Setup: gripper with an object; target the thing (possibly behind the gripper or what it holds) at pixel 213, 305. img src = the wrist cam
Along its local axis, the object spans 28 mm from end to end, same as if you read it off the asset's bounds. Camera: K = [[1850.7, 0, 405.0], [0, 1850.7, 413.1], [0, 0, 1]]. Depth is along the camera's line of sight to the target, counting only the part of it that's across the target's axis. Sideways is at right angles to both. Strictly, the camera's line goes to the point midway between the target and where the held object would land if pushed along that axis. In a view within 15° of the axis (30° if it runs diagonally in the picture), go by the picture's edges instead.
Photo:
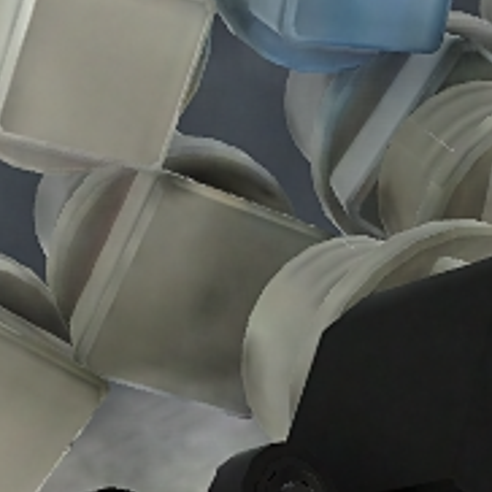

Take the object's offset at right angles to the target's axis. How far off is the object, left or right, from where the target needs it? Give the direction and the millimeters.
5.6 mm right

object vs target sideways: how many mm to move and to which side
5.6 mm, left

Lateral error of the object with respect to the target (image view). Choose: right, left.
Right

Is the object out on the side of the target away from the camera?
No

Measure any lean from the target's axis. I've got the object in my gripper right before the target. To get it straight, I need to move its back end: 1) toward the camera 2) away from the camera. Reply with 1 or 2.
2

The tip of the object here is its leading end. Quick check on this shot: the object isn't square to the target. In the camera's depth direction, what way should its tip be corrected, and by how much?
Toward the camera, 4°

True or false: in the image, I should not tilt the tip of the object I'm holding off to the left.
True

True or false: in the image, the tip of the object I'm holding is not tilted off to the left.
False

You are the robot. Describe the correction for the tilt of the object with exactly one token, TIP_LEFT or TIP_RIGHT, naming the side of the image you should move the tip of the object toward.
TIP_RIGHT
